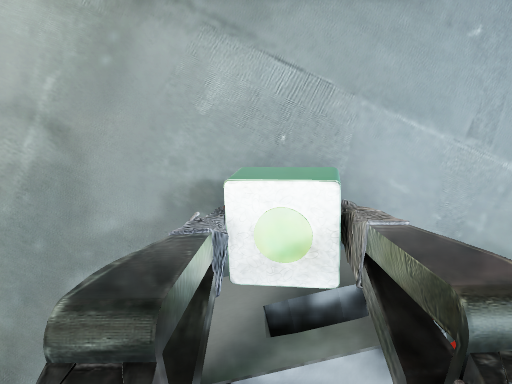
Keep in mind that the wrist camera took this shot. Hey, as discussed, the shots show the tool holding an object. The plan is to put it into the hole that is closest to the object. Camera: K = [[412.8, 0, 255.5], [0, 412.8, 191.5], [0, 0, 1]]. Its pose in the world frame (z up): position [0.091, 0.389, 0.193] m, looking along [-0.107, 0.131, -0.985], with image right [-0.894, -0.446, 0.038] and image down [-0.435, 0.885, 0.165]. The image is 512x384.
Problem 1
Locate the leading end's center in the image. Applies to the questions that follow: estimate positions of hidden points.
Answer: (286, 273)
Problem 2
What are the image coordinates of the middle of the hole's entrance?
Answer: (318, 308)
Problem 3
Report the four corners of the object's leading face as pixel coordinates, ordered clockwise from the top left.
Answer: (242, 259), (338, 262), (339, 289), (229, 284)
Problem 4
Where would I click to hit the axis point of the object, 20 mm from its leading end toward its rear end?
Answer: (285, 220)
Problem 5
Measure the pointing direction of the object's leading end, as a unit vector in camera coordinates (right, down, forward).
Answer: [0.04, 0.97, 0.25]
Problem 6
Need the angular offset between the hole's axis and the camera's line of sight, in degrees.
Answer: 63.1
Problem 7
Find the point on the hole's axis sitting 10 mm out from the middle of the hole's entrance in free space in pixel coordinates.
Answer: (313, 282)
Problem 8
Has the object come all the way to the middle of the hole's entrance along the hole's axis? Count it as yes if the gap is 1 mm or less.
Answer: no
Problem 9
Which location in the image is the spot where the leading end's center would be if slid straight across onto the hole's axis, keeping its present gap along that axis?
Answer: (310, 271)
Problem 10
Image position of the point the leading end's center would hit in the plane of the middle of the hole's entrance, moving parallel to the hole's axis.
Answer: (294, 309)
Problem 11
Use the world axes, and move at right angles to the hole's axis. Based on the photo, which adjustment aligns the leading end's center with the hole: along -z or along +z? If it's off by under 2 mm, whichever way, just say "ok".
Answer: +z
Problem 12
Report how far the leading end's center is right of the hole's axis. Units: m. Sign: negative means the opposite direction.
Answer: -0.0087
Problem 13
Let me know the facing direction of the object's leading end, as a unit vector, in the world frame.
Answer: [-0.48, 0.87, -0.08]
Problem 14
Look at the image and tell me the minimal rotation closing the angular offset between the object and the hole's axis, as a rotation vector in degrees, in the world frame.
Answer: [4, 3, 10]
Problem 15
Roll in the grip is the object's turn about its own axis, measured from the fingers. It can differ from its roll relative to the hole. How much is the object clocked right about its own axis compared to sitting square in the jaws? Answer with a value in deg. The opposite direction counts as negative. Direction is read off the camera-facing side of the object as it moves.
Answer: -9.7
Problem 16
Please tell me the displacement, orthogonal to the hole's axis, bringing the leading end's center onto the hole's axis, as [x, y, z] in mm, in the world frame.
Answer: [-6.6, -5.4, 3.5]
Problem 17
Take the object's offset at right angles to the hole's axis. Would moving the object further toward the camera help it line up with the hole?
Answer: Yes
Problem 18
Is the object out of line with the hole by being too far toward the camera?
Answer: No
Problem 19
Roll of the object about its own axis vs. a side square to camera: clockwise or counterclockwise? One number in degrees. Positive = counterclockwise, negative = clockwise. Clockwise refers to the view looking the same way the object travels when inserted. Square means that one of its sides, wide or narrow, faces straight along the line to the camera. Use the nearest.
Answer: -6.7
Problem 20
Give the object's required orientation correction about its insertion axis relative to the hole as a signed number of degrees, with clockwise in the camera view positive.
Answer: -13.1°
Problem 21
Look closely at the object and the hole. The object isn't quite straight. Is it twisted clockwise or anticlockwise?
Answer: clockwise
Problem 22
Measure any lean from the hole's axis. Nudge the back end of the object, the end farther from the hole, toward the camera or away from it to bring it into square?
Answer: Away from it
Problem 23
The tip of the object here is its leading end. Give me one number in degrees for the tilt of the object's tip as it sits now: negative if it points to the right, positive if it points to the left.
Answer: +10.5°
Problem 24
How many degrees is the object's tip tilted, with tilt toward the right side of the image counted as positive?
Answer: -10.5°
